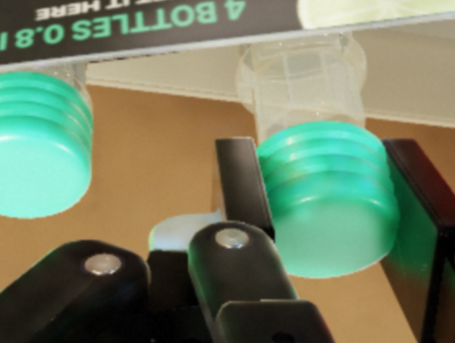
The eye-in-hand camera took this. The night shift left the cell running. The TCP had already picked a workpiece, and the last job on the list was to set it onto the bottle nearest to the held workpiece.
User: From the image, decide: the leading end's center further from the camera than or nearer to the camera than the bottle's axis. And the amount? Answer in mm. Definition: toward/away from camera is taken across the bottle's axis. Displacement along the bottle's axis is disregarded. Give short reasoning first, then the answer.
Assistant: Leading end at (315, 165), bottle at (311, 137)
Gap along the axis ≈ 3.8 mm
Pushed straight on, it lands at (312, 149)
Its miss has a component of 11.8 px further from the camera
Scale that way ≈ 3.46 px/mm
Offset = 11.8 / 3.46 = 3.4 mm
Answer: 3.4 mm further

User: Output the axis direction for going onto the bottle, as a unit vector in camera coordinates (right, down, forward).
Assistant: [-0.03, -0.76, 0.65]

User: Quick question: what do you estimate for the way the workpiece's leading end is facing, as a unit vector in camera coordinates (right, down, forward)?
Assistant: [-0.01, -0.76, 0.65]

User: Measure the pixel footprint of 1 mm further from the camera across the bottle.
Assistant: 3.5

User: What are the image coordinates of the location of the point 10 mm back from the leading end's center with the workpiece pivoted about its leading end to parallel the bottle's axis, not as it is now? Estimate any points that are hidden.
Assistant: (323, 209)

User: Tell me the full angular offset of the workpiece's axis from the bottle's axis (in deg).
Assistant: 1
